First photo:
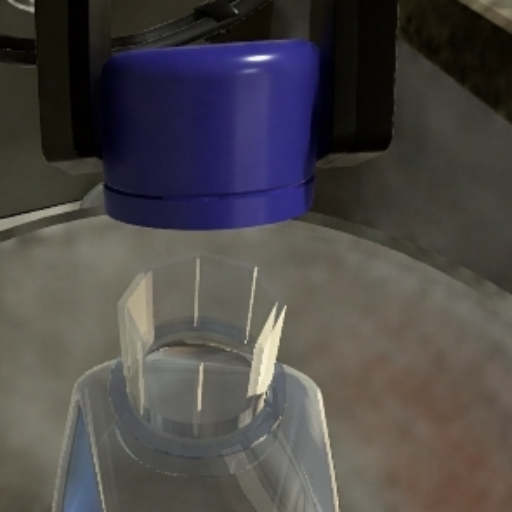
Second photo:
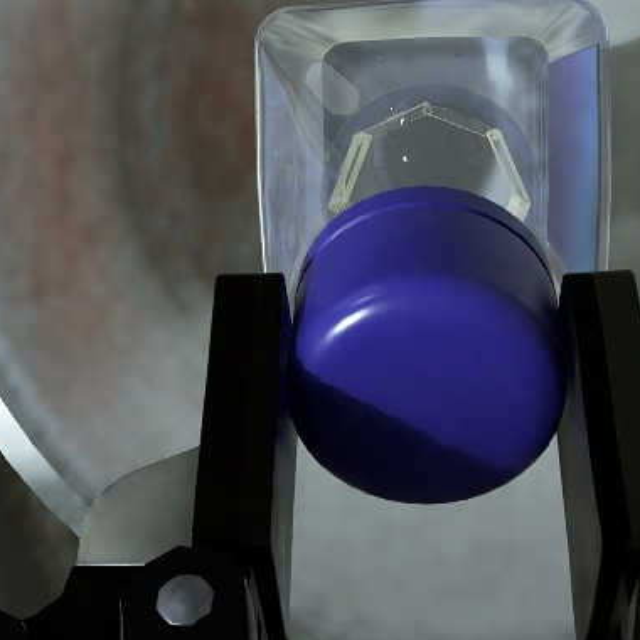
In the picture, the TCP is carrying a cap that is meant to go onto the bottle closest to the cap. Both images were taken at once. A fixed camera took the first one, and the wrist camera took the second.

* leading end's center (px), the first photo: [205, 203]
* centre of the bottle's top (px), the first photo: [199, 303]
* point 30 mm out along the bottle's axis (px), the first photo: [207, 126]
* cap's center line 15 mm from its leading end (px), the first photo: [207, 99]
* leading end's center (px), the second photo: [425, 302]
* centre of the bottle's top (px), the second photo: [428, 205]
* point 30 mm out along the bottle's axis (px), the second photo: [424, 229]
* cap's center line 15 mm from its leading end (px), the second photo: [425, 372]
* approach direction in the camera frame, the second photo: [0.07, -0.21, 0.98]
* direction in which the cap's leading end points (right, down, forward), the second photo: [0.04, -0.57, 0.82]
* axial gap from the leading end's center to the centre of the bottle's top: 11.0 mm
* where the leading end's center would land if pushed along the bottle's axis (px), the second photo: [426, 289]
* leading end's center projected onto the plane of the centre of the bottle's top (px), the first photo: [202, 258]

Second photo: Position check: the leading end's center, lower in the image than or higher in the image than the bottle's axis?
lower

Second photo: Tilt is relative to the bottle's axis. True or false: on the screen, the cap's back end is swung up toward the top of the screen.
False

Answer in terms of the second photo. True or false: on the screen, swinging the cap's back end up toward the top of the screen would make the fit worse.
False

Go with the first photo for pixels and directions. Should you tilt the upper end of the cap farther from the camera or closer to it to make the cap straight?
closer

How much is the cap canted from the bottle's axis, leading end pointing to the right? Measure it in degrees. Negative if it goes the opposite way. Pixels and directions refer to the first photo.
1
